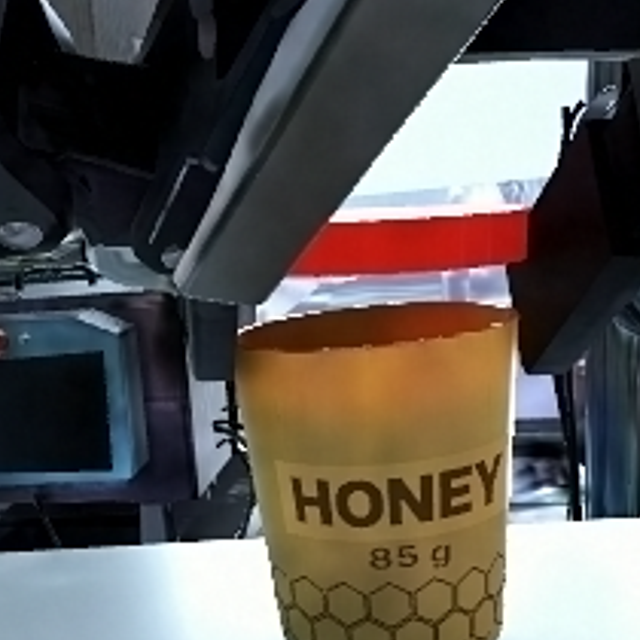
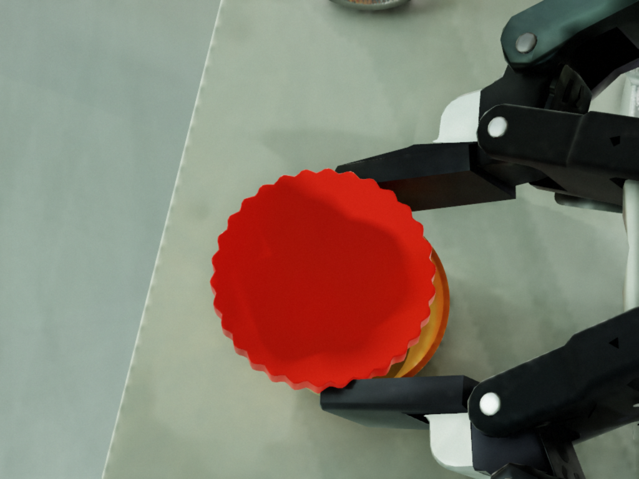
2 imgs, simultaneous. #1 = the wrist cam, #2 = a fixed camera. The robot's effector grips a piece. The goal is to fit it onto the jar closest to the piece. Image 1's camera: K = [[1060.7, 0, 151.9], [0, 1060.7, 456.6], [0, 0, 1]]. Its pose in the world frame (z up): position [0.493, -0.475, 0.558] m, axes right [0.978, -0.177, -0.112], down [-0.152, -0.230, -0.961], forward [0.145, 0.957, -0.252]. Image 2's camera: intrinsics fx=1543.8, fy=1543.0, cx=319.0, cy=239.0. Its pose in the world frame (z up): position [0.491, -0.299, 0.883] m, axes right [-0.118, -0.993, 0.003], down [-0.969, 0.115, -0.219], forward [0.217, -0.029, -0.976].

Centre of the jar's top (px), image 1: (368, 322)
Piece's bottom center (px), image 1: (366, 261)
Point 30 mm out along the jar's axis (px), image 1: (356, 125)
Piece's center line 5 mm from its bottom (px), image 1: (366, 230)
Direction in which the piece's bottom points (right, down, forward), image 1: [0.05, 0.97, 0.25]
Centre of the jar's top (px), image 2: (352, 299)
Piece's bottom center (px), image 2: (323, 283)
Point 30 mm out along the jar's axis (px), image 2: (355, 273)
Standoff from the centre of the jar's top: 9 mm
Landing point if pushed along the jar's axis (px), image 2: (322, 291)
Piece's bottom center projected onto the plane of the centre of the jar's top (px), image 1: (369, 316)
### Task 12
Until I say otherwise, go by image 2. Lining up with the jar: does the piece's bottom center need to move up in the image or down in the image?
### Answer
Down
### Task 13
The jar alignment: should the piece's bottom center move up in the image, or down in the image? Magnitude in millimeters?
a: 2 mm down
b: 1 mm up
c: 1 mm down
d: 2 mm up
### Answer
a
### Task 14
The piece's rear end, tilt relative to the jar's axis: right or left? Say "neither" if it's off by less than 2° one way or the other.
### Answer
neither
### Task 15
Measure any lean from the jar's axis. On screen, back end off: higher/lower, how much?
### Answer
Higher, 3°
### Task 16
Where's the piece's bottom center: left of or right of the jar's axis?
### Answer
Left
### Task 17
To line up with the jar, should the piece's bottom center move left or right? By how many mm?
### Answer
7 mm right
